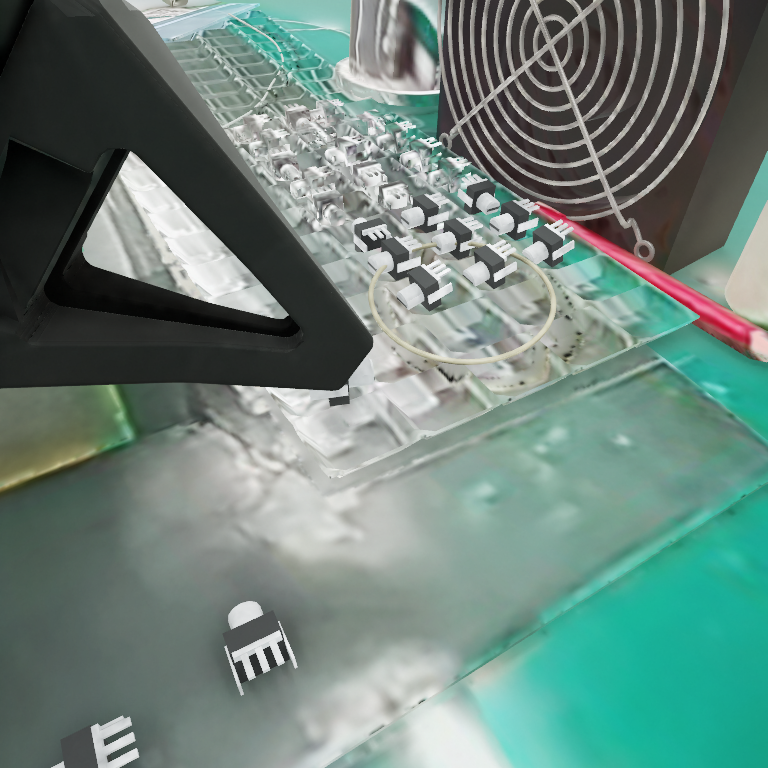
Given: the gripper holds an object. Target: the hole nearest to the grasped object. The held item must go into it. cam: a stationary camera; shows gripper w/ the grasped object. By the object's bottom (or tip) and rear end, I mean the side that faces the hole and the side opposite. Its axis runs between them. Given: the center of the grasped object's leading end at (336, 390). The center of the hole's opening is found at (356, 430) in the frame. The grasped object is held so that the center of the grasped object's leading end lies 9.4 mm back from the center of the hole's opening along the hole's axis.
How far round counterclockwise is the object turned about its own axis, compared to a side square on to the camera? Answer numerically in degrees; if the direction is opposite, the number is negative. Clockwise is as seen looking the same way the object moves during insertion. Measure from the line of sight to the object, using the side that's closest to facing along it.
5
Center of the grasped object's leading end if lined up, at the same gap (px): (355, 403)
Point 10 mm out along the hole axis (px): (355, 401)
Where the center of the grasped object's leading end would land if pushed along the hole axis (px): (338, 417)

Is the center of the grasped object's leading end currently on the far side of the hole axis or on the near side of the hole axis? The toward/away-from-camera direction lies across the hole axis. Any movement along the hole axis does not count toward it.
Far side

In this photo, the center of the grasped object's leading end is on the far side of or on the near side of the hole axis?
Far side
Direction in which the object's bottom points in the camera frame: [0.00, 0.71, 0.71]

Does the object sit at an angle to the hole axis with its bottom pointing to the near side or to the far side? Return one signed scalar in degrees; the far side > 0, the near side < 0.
0
